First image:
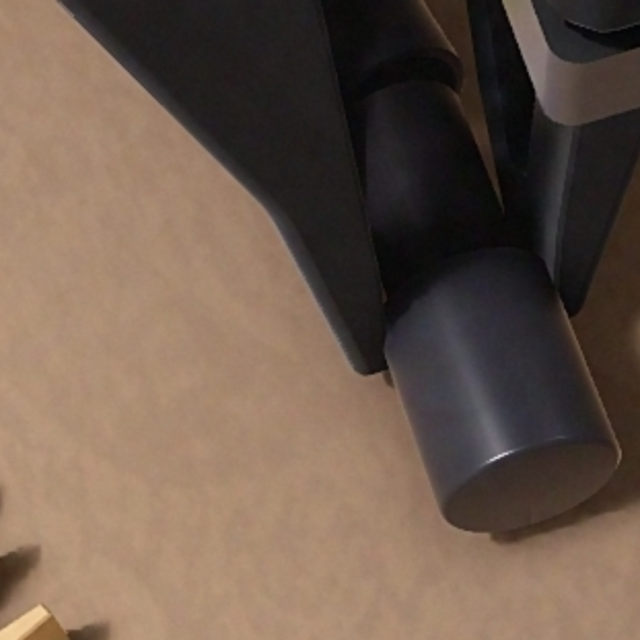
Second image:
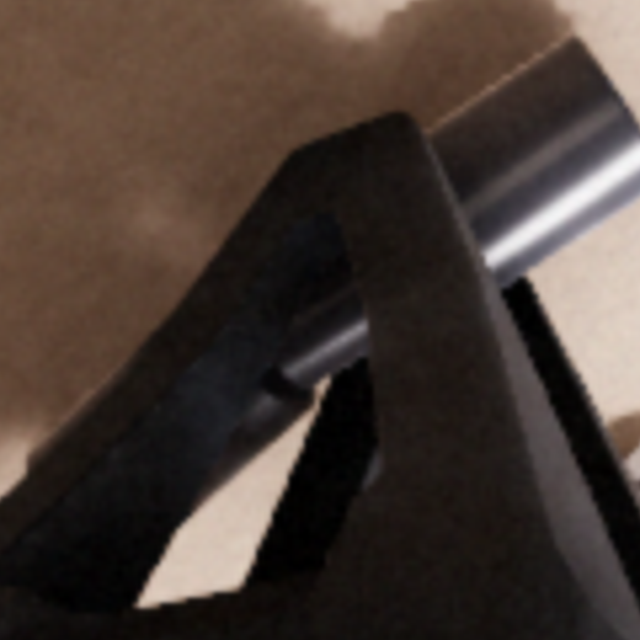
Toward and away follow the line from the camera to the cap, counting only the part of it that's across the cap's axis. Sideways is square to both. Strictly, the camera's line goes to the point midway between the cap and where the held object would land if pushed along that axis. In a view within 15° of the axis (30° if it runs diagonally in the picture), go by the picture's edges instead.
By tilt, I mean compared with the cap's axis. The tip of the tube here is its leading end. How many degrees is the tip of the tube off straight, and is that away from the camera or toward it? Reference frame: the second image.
4°, toward the camera

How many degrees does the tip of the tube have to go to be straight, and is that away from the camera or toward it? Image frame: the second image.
4°, away from the camera

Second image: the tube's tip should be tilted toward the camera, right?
no

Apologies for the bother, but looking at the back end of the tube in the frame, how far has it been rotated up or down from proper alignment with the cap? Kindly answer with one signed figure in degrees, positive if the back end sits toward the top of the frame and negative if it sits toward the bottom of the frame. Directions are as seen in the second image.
-9°

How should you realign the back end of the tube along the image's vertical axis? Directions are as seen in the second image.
Tilt it up

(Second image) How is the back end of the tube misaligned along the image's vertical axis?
Tilted down
